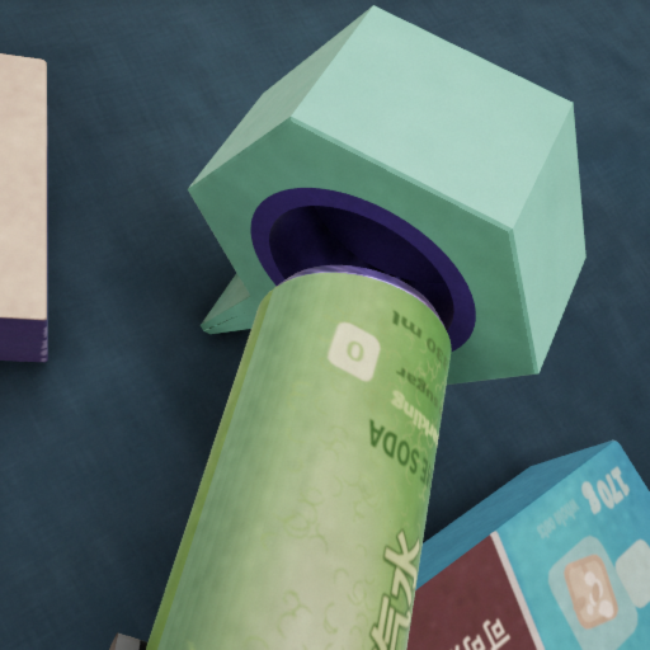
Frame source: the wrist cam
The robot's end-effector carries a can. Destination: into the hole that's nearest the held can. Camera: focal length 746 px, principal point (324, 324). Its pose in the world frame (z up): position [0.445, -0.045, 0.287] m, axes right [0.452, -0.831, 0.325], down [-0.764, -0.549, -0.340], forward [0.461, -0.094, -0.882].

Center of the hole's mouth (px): (358, 280)
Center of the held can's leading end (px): (357, 318)
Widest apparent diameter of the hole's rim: 204 px
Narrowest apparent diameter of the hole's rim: 108 px
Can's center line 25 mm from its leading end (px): (339, 391)
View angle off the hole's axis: 58 degrees
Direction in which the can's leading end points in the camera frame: [0.22, -0.81, 0.54]
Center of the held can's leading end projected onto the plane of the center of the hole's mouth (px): (371, 292)

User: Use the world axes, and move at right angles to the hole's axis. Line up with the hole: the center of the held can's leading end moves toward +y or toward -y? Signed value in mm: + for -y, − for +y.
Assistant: -5.4

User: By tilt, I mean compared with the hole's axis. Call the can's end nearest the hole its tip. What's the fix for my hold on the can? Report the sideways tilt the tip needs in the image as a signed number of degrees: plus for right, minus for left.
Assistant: 13°

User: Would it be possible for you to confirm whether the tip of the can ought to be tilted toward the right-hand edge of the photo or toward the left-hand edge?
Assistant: It ought to be tilted toward the right-hand edge.

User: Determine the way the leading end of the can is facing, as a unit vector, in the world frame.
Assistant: [0.97, 0.22, -0.13]

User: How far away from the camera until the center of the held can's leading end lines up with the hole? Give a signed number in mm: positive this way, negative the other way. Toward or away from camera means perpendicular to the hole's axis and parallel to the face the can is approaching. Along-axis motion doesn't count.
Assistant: -1.9

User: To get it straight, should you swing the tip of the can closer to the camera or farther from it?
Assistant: closer

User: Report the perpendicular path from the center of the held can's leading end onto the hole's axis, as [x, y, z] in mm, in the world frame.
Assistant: [0.0, 5.4, 1.2]
